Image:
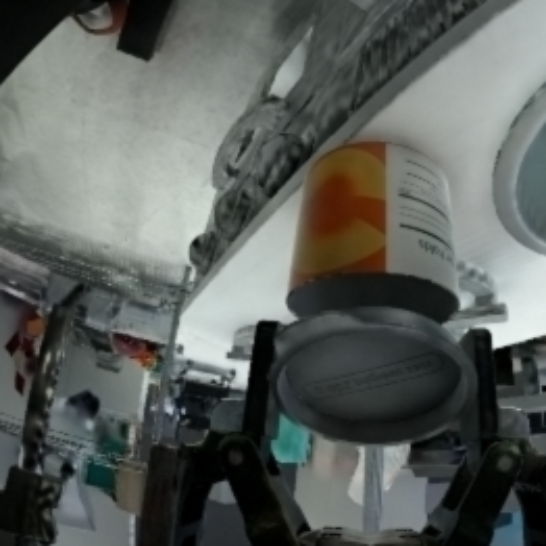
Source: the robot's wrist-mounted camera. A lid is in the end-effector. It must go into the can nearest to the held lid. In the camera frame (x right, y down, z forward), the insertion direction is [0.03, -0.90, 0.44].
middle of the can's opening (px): (372, 309)
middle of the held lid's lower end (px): (372, 375)
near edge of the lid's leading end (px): (374, 306)
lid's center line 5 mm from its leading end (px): (372, 387)
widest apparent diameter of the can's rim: 166 px
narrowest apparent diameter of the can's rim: 63 px
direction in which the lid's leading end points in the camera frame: [0.03, -0.59, 0.80]
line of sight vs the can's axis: 69°
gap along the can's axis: 26.4 mm
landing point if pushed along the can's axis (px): (374, 301)
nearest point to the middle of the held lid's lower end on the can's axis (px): (371, 380)
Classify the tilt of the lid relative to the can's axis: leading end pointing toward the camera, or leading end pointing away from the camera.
away
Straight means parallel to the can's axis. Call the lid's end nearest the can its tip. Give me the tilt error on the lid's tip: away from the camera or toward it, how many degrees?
Away from the camera, 27°
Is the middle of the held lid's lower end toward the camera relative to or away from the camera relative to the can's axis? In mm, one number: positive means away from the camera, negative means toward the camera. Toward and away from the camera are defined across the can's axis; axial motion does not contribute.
-8.4
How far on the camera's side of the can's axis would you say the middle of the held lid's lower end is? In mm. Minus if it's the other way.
+8.4
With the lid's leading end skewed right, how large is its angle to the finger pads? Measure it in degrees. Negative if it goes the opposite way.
+1
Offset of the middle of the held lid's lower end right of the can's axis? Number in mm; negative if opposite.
+0.6
